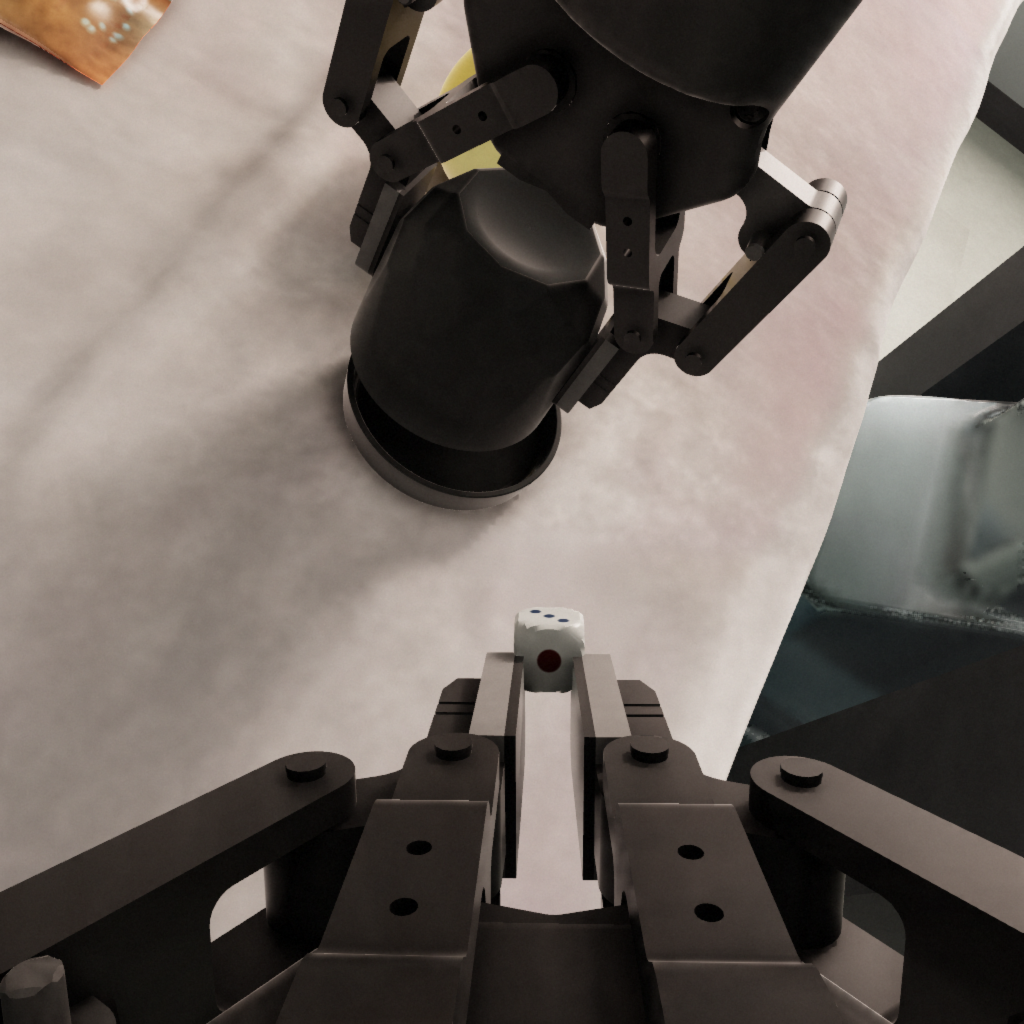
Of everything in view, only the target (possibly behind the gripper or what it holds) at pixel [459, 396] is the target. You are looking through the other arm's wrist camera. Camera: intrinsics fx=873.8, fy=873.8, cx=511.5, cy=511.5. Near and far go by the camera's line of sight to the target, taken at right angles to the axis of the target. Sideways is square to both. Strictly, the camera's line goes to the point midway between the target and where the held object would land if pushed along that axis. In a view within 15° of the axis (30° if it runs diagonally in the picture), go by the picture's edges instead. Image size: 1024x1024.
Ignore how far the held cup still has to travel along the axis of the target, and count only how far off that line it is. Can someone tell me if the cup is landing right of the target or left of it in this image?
It's landing left of it.
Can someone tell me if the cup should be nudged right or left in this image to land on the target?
It should be nudged right.
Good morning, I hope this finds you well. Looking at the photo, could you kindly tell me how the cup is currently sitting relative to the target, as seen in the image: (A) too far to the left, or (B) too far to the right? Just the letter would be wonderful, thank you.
A
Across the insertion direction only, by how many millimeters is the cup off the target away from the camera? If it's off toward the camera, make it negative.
+4 mm
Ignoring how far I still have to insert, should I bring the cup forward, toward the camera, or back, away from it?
I should bring it forward.
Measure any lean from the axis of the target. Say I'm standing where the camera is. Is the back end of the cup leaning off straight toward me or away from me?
Away
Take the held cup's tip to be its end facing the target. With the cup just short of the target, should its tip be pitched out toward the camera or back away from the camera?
Back away from the camera
